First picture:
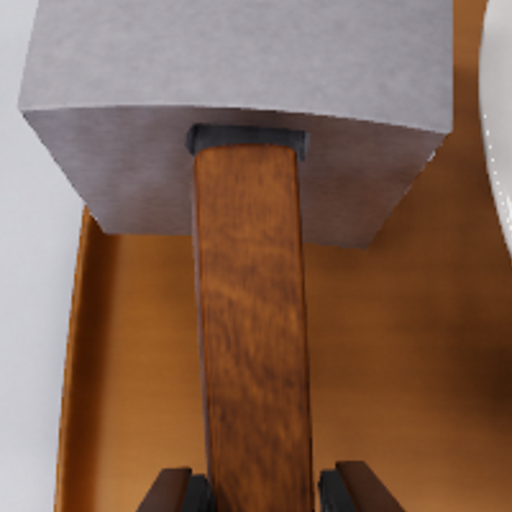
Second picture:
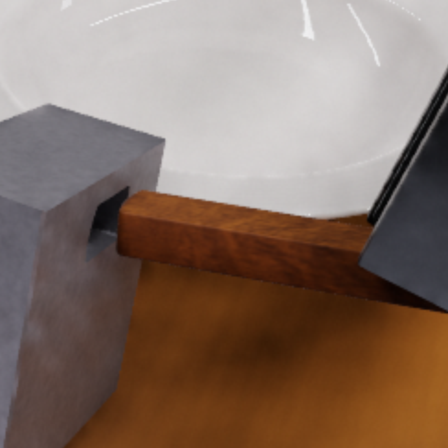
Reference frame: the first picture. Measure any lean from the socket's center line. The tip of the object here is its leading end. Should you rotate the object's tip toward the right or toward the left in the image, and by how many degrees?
Toward the right, 7°
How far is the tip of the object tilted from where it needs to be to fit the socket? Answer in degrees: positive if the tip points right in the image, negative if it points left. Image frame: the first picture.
-7°
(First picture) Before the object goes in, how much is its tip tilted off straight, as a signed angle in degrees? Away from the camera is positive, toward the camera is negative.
+7°
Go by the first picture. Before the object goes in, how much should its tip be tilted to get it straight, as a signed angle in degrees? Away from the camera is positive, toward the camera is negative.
-7°
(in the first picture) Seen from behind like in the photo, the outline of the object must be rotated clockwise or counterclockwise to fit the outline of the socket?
clockwise
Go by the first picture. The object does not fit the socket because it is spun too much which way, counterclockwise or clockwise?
counterclockwise
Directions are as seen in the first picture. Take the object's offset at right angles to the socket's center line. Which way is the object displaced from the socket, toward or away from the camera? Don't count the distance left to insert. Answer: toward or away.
toward
